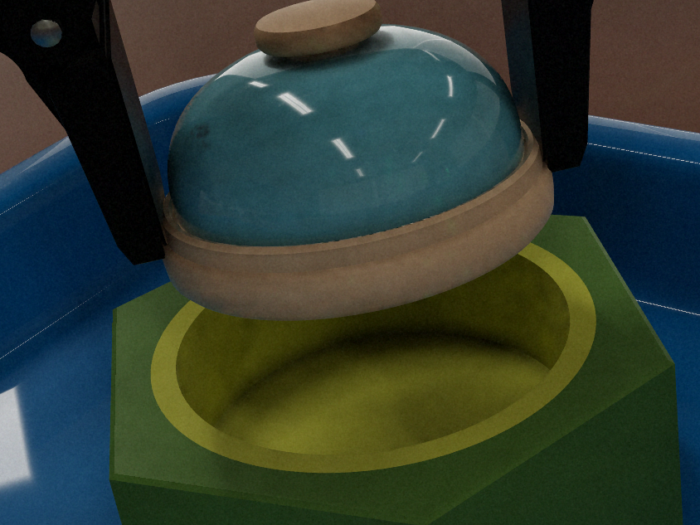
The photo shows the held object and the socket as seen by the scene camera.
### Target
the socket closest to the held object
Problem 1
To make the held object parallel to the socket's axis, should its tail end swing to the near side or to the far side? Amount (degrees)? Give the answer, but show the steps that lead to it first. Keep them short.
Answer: If it were straight, the held object would be seen about 62° from end-on
It's seen about 68° from end-on
Its tail end leans 68 - 62 = 6° to the far side, so its bottom points to the near side
Answer: 6 degrees to the near side
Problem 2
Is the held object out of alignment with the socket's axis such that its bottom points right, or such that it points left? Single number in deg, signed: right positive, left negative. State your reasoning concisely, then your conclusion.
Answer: Bottom at (360, 232)
30 mm back along its center line: (326, 65)
If it were straight, that would be at (334, 70)
The difference has a component of 7.0 px left
At about 6.17 px/mm, that's 7.0 / 6.17 = 1.1 mm
Its tail end leans asin(1.1 / 30) = 2° that way, so its bottom points right
Answer: 2
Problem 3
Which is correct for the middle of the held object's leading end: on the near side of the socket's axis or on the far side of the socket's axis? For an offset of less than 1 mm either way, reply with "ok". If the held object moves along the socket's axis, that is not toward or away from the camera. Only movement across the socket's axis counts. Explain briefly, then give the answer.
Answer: Bottom at (360, 232), socket at (371, 331)
Gap along the axis ≈ 22.8 mm
Pushed straight in, it lands at (379, 343)
Its miss has a component of 12.7 px to the near side
Scale that way ≈ 2.99 px/mm
Offset = 12.7 / 2.99 = 4.2 mm
Answer: near side
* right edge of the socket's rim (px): (566, 299)
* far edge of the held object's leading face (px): (350, 167)
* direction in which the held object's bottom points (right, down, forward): [0.18, 0.91, 0.38]
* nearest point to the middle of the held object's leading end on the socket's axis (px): (353, 221)
